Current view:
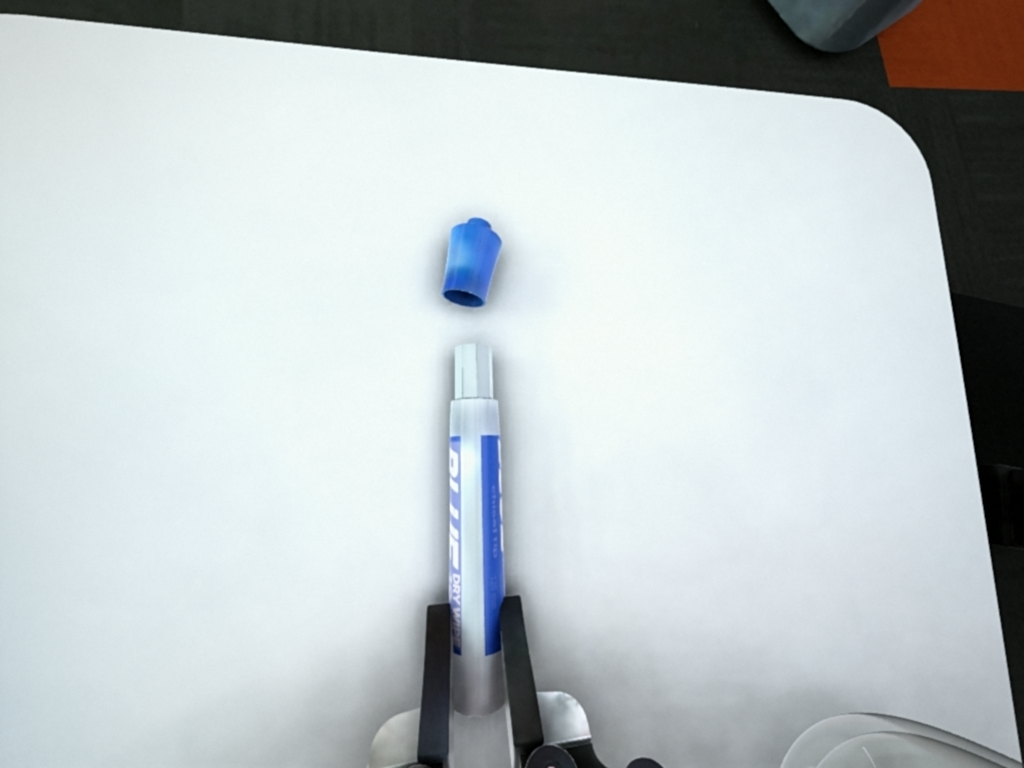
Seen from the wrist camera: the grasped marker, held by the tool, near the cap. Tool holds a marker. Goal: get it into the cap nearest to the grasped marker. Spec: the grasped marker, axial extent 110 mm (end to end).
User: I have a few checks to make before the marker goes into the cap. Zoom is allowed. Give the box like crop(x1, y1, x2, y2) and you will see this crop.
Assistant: crop(340, 220, 590, 470)
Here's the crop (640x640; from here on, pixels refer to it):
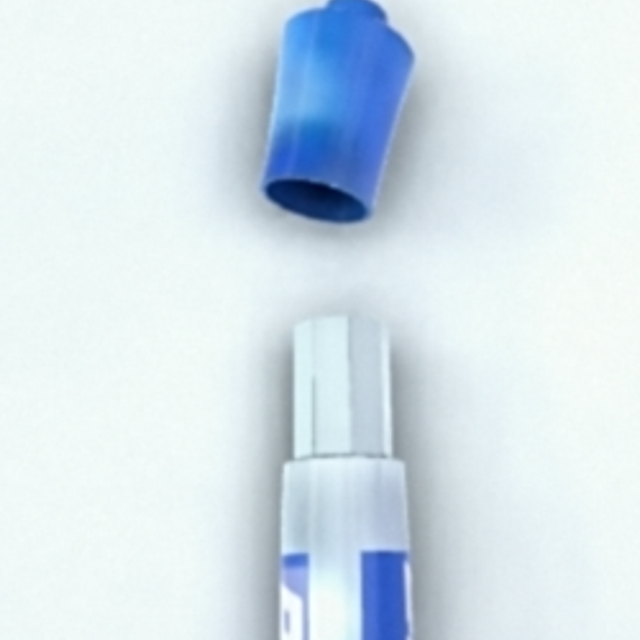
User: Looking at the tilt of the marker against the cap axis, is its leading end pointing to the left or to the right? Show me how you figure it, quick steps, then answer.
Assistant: Leading end at (342, 328)
30 mm back along its center line: (344, 548)
If it were straight, that would be at (297, 544)
The difference has a component of 47.1 px to the right
At about 7.58 px/mm, that's 47.1 / 7.58 = 6.2 mm
Its back end leans asin(6.2 / 30) = 12° that way, so its leading end points to the left
Answer: left
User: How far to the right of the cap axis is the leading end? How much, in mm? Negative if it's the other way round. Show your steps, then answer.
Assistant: Leading end at (342, 328), cap at (316, 201)
Gap along the axis ≈ 16.3 mm
Pushed straight in, it lands at (364, 217)
Its miss has a component of 50.6 px to the right
Scale that way ≈ 7.28 px/mm
Offset = 50.6 / 7.28 = 7.0 mm
Answer: 7.0
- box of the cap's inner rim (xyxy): [265, 178, 367, 222]
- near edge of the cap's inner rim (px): (319, 182)
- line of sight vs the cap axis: 70°
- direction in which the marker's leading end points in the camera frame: [-0.03, -0.99, 0.16]
